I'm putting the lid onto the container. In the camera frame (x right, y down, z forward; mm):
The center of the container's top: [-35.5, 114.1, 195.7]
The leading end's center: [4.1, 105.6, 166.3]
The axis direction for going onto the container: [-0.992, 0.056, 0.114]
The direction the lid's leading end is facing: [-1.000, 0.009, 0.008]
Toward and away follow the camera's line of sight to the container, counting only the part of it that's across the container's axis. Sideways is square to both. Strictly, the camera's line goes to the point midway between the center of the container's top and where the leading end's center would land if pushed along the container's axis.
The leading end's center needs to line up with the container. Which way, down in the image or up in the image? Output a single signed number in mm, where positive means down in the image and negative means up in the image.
-7.5
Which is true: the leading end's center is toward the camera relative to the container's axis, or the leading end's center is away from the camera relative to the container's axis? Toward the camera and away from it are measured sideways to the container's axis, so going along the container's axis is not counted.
Toward
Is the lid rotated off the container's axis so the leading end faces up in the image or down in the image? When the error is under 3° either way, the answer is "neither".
neither
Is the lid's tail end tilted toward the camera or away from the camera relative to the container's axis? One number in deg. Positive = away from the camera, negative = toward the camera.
7
